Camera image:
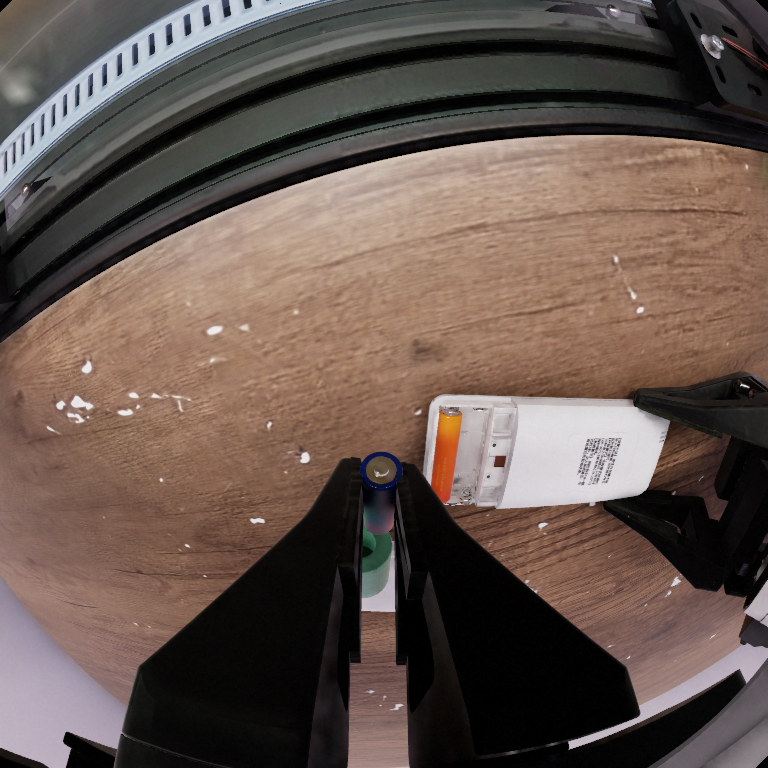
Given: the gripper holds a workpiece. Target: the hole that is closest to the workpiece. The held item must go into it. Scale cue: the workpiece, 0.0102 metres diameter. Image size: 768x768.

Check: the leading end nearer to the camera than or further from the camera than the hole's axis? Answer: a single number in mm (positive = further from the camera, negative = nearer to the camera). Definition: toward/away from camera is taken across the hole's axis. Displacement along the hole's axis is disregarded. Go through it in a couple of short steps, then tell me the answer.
Leading end at (378, 521), hole at (359, 543)
Gap along the axis ≈ 10.2 mm
Pushed straight in, it lands at (378, 533)
Its miss has a component of 9.5 px further from the camera
Scale that way ≈ 2.47 px/mm
Offset = 9.5 / 2.47 = 3.8 mm
Final answer: 3.8
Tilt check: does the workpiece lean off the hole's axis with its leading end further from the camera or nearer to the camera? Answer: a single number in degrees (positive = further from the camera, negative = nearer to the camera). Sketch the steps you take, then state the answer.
If it were straight, the workpiece would be seen about 26° from end-on
It's seen about 16° from end-on
Its back end leans 26 - 16 = 10° nearer to the camera, so its leading end points further from the camera
Final answer: 10
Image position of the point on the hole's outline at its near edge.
(360, 558)
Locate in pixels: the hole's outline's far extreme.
(359, 528)
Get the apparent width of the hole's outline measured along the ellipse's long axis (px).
33
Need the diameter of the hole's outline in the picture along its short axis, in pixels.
29
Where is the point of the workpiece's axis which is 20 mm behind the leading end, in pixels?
(379, 502)
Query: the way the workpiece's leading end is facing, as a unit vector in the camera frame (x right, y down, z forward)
[-0.03, 0.61, 0.79]
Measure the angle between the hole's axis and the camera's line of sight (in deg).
23
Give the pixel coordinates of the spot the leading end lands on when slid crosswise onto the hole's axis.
(358, 531)
